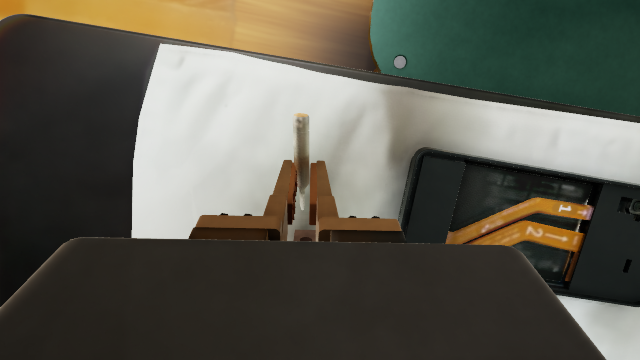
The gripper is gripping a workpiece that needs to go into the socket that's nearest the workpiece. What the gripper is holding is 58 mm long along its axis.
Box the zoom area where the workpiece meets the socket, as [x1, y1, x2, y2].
[250, 160, 370, 280]
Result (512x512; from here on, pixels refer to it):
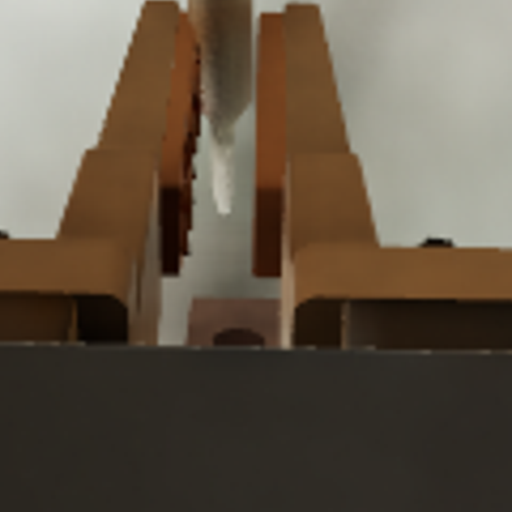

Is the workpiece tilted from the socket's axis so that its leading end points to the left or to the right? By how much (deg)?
0 deg

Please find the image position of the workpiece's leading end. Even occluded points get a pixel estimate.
(223, 213)

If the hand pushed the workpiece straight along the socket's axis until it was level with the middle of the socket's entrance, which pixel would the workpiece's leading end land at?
(226, 341)

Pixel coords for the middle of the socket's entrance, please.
(239, 341)

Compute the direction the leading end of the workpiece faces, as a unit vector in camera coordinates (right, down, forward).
[-0.02, 0.80, 0.60]

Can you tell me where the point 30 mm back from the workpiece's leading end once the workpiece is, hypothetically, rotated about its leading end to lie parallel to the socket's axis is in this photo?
(220, 19)
